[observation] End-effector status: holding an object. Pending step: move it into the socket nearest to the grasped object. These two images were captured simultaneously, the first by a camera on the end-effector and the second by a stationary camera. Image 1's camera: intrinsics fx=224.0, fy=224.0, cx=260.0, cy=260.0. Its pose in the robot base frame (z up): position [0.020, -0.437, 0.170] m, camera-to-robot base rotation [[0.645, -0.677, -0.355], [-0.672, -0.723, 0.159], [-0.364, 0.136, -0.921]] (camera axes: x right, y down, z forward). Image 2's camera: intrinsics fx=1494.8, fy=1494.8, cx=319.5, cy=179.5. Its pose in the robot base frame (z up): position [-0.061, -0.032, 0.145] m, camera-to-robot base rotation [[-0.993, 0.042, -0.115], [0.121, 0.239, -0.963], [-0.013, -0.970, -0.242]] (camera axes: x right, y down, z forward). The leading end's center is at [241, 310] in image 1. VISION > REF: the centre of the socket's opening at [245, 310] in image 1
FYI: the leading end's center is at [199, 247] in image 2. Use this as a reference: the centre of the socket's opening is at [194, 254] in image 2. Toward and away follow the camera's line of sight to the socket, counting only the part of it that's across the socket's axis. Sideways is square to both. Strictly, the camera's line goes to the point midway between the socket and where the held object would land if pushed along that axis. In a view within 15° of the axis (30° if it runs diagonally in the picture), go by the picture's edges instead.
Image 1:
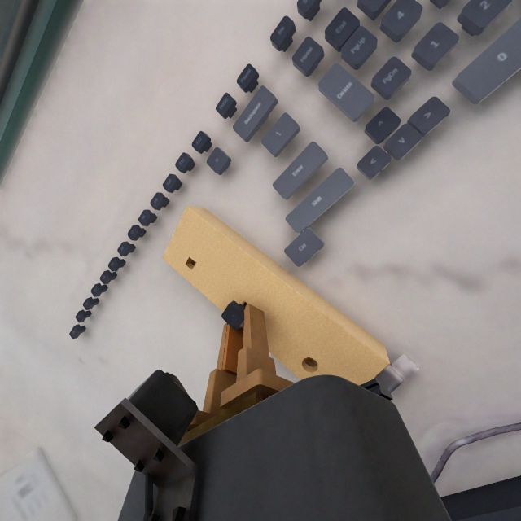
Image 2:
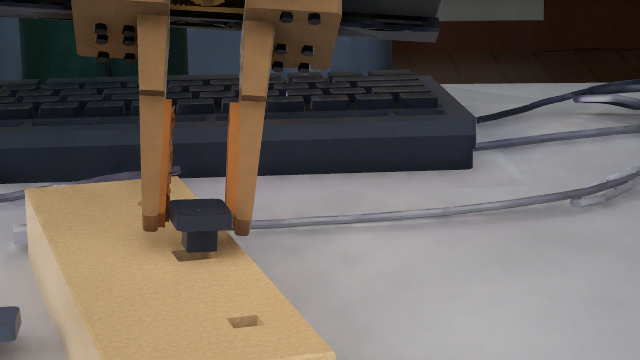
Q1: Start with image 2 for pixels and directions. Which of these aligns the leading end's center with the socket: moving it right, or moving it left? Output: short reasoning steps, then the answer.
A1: Leading end at [199, 247], socket at [194, 254]
Gap along the axis ≈ 2.6 mm
Pushed straight in, it lands at [199, 256]
Its miss has a component of 5.4 px right
Scale that way ≈ 3.63 px/mm
Offset = 5.4 / 3.63 = 1.5 mm
=> Left
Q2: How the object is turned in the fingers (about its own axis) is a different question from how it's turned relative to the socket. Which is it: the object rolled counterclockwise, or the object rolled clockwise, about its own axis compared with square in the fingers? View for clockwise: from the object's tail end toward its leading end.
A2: Counterclockwise
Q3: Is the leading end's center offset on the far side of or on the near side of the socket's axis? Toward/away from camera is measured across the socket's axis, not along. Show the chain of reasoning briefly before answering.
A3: Image 2: leading end at [199, 247], socket at [194, 254]
Image 1: leading end at [241, 310], socket at [245, 310]
Let g be the gap along the axis, d the offset away from image 2's camera, and s the offset to the right in image 2
s ≈ 1.5 mm
In image 2 it looks 2.0 mm out along the axis: 0.96 g + 0.29 d = 2.0
In image 1 it looks -1.8 mm across the axis (down is positive): 1.0 d + 0.04 s = -1.8
Solving: g = 2.6 mm, d = -1.9 mm
=> Near side
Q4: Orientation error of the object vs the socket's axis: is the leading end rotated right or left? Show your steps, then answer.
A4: Leading end at [199, 247]
10 mm back along its center line: [200, 212]
If it were straight, that would be at [198, 212]
The difference has a component of 2.4 px right
At about 3.67 px/mm, that's 2.4 / 3.67 = 0.7 mm
Its tail end leans asin(0.7 / 10) = 4° that way, so its leading end points left
=> Left
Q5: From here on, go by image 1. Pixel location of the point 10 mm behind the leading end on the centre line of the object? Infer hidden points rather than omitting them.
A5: [234, 315]
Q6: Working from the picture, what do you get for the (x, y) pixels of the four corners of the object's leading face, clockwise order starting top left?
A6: [239, 302], [248, 310], [242, 318], [234, 310]
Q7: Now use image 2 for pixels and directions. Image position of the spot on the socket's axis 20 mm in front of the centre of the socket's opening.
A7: [191, 184]
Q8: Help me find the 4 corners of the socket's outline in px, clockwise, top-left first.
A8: [170, 251], [208, 247], [217, 258], [178, 262]
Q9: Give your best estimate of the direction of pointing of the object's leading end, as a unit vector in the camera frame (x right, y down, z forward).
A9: [-0.05, 0.96, 0.27]
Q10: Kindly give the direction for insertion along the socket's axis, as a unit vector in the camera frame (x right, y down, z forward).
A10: [0.01, 0.97, 0.24]
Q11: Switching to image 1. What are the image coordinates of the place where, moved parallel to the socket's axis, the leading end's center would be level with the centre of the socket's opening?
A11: [242, 309]
